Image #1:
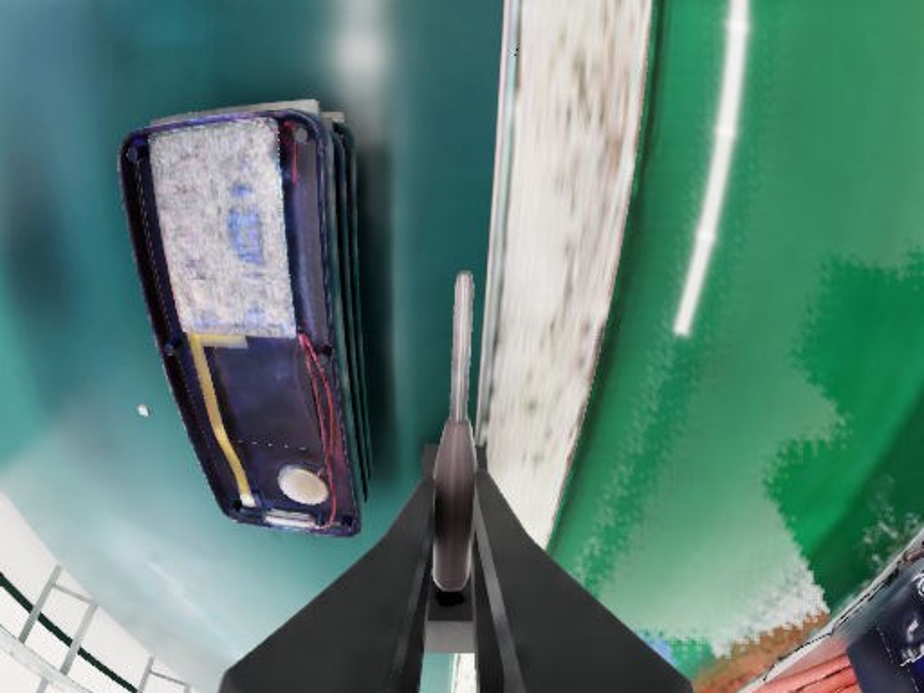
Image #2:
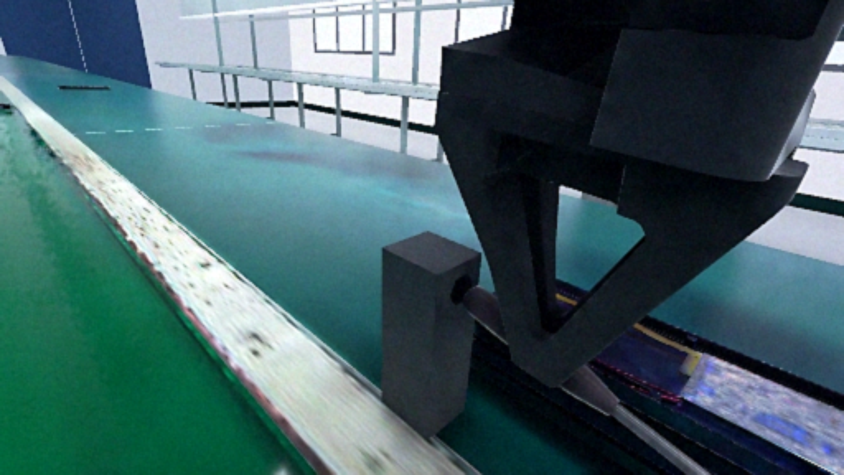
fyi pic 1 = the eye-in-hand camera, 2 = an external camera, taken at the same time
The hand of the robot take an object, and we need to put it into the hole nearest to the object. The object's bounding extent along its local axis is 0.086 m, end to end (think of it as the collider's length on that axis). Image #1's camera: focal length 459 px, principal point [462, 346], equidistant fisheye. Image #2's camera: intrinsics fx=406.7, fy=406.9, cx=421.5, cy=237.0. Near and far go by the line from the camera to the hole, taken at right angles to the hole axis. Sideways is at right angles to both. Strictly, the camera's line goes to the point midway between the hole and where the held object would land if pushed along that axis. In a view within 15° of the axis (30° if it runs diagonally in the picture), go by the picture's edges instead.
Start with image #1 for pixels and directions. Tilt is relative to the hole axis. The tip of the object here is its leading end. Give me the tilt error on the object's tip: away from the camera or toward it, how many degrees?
Toward the camera, 13°
